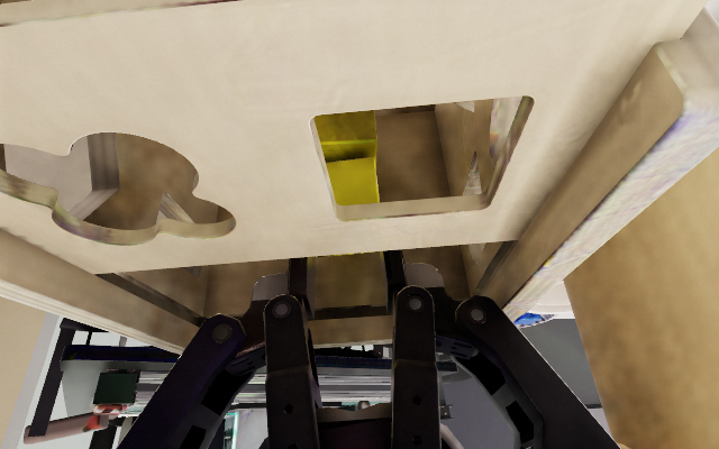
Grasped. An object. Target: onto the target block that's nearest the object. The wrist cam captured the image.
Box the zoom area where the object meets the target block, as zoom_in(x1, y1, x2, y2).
zoom_in(280, 110, 400, 230)
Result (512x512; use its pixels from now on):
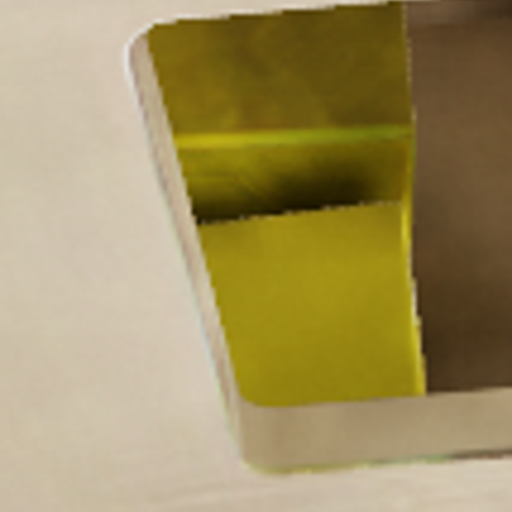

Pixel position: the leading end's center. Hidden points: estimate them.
[268, 304]

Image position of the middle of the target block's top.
[267, 235]

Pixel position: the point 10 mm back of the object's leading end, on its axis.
[272, 389]

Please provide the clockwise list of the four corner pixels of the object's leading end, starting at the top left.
[88, 234], [401, 196], [424, 365], [155, 395]

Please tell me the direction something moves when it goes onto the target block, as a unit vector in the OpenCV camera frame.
[-0.05, -0.88, 0.47]

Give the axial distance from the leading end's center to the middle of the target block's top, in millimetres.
5.6

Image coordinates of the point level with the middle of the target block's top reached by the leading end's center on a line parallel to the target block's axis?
[266, 259]

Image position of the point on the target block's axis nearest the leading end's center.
[269, 281]

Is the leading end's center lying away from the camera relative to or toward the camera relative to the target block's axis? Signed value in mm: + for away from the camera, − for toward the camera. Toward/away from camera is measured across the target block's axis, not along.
+4.0

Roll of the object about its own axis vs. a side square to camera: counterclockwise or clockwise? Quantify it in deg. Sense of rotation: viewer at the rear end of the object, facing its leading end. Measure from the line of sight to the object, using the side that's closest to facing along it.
7 degrees counterclockwise

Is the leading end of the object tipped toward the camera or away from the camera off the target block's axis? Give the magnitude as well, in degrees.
1 degree away

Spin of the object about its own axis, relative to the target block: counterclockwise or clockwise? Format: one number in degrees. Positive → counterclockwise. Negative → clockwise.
+6

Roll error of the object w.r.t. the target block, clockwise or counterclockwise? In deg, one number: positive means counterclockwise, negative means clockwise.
+6
